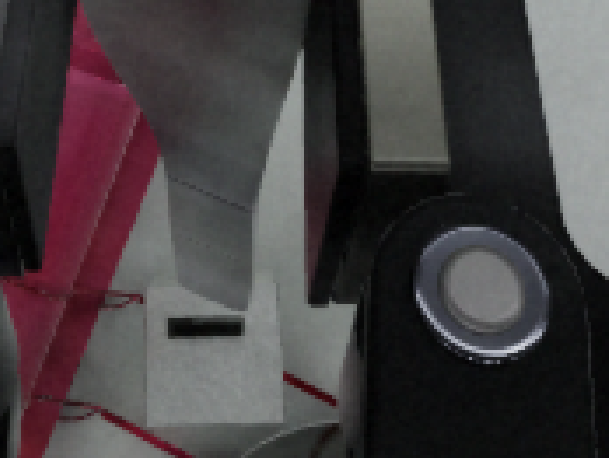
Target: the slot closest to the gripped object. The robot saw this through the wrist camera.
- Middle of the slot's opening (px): (205, 326)
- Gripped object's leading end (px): (214, 292)
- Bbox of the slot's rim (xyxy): [166, 314, 244, 338]
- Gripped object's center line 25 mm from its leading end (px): (213, 275)
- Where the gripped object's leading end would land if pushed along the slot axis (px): (214, 299)
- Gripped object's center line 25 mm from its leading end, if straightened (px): (215, 281)
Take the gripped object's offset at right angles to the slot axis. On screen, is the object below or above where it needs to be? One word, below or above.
above
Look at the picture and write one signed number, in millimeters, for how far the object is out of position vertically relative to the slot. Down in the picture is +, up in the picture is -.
-5.5 mm
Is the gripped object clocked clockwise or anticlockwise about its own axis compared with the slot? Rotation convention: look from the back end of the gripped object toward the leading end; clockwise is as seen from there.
Clockwise
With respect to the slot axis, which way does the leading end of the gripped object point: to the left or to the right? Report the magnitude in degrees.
1° right
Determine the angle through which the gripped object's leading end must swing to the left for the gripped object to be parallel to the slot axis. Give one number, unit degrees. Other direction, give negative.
1
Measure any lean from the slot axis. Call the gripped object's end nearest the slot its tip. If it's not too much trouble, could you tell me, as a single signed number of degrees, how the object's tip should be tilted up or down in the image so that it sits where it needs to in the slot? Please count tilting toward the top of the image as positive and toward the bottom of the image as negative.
+2°
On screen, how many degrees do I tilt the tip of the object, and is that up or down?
2°, up
